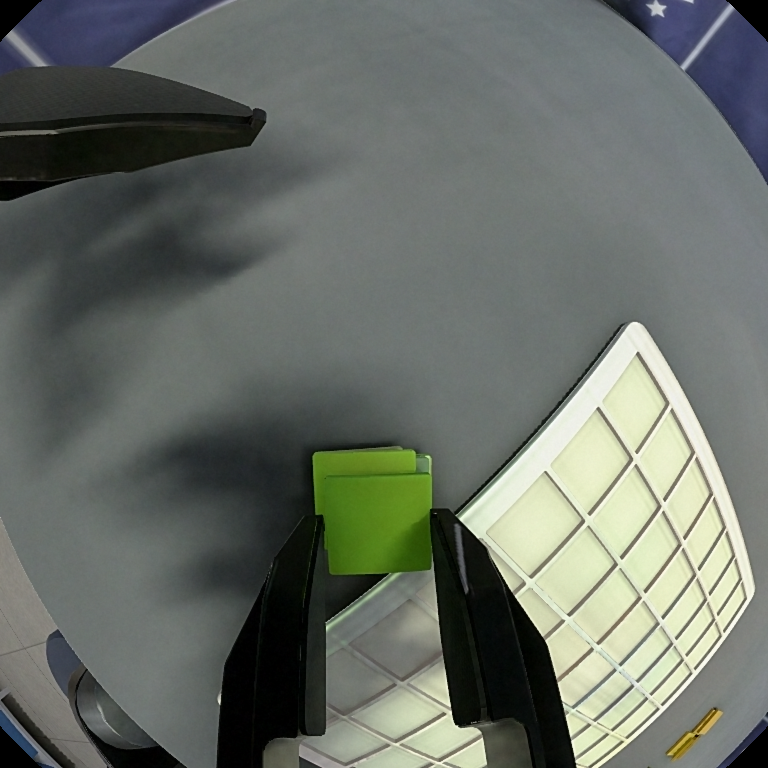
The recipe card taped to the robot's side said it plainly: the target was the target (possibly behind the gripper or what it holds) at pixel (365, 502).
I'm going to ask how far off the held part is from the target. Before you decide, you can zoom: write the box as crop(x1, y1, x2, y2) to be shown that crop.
crop(270, 380, 530, 640)
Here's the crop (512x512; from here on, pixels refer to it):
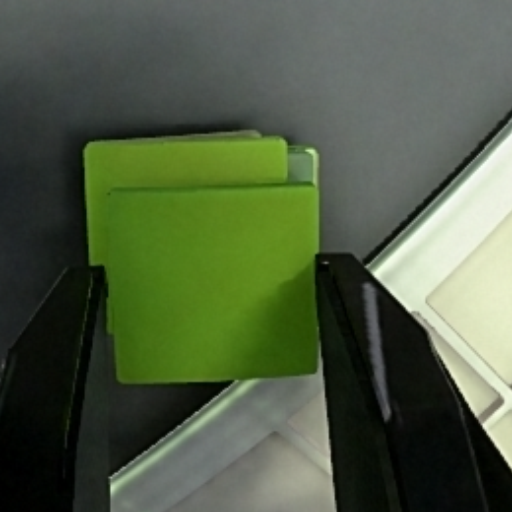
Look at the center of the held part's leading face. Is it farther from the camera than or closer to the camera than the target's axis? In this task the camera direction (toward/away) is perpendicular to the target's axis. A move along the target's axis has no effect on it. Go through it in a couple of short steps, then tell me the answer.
Leading end at (214,282), target at (188,241)
Gap along the axis ≈ 1.7 mm
Pushed straight on, it lands at (213,278)
Its miss has a component of 40.0 px farther from the camera
Scale that way ≈ 7.06 px/mm
Offset = 40.0 / 7.06 = 5.7 mm
So: farther
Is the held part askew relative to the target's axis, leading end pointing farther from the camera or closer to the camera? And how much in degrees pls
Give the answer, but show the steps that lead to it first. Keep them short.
Leading end at (214,282)
10 mm back along its center line: (218,309)
If it were straight, that would be at (219,309)
The difference has a component of 0.4 px farther from the camera
At about 7.71 px/mm, that's 0.4 / 7.71 = 0.1 mm
Its rear end leans asin(0.1 / 10) = 1° that way, so its leading end points closer to the camera
So: closer, 1 degree
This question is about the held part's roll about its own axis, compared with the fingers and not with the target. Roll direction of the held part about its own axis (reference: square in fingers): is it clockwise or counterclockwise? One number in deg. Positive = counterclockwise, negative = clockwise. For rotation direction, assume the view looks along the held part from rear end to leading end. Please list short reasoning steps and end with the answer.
Across its leading end, its midline runs from (112,284) to (314,276)
Square in the fingers, that would run from (112,282) to (314,278)
So it's rolled about 1° counterclockwise
So: 1
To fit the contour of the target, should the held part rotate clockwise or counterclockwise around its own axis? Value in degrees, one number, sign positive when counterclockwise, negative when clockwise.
0
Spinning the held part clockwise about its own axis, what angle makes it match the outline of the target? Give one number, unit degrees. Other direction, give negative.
0
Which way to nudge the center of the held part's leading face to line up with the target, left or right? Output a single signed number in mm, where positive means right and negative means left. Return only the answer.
-2.7
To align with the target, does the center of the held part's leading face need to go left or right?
left
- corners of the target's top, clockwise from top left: (82,143), (287,137), (290,327), (94,335)
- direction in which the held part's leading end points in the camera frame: [-0.07, 0.06, 1.00]
